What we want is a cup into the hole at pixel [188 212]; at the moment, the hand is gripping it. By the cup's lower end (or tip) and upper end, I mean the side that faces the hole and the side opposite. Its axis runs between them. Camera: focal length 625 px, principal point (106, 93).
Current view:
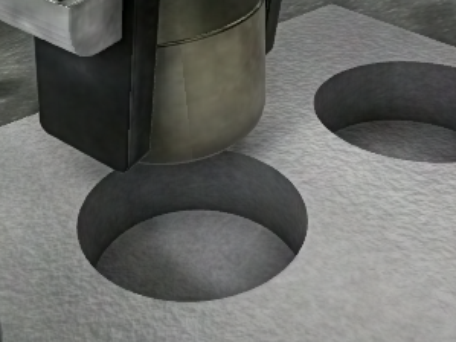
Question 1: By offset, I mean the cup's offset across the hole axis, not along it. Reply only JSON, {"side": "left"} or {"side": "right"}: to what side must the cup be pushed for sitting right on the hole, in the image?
{"side": "right"}
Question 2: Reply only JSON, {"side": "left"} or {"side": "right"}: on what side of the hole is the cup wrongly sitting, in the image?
{"side": "left"}
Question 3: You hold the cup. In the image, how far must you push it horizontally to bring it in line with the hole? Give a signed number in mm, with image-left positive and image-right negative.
-2 mm
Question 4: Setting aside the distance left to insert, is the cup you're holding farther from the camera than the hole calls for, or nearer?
Farther
